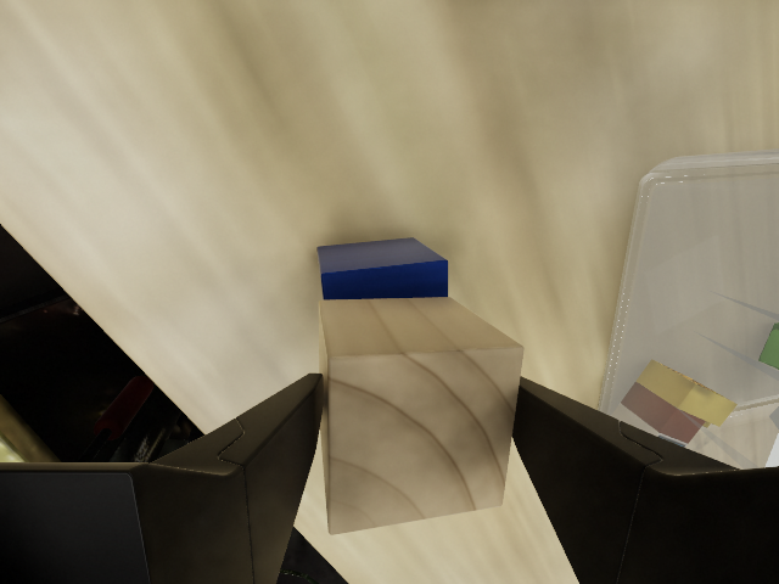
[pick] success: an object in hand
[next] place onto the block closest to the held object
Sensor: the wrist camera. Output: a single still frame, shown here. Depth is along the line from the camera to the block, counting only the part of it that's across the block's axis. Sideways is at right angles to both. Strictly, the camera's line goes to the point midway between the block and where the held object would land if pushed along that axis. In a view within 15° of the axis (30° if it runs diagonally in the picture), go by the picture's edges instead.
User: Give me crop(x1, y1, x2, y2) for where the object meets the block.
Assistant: crop(290, 220, 620, 550)
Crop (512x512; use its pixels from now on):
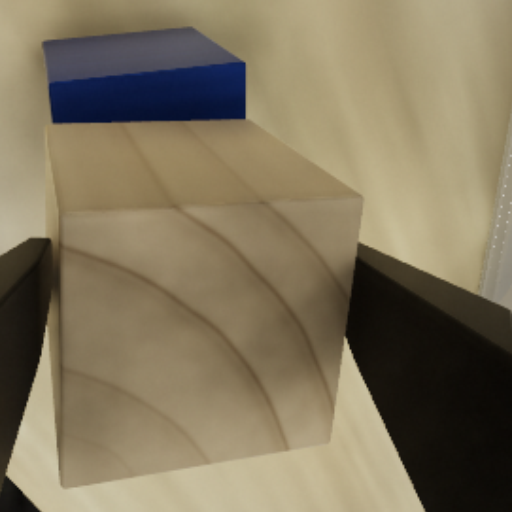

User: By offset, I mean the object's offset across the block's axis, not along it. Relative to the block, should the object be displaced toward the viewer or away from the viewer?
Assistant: Toward the viewer

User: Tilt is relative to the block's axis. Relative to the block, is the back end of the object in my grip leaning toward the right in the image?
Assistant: Yes

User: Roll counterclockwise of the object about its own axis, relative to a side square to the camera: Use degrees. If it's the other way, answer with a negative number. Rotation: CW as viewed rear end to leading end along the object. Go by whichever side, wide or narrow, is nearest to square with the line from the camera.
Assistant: -27

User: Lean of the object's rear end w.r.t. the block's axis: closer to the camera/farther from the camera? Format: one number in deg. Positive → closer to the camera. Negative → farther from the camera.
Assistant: 4

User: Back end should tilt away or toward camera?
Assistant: away

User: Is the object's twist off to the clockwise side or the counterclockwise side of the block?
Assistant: clockwise

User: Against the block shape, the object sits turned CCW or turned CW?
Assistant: CW

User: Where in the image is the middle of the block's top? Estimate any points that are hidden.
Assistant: (156, 165)

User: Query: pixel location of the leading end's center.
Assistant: (148, 218)

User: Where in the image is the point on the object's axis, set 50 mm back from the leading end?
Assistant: (211, 342)

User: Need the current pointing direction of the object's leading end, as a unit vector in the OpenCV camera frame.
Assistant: [-0.23, -0.25, 0.94]

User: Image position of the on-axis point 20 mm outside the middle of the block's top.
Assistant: (174, 200)

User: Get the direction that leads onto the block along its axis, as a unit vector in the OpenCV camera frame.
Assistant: [-0.21, -0.32, 0.92]

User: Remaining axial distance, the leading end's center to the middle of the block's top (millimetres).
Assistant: 10.5 mm

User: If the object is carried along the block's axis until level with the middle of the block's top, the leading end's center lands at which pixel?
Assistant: (140, 198)

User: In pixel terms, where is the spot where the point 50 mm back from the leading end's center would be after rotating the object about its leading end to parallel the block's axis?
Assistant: (207, 362)

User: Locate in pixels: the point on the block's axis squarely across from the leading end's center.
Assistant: (165, 182)
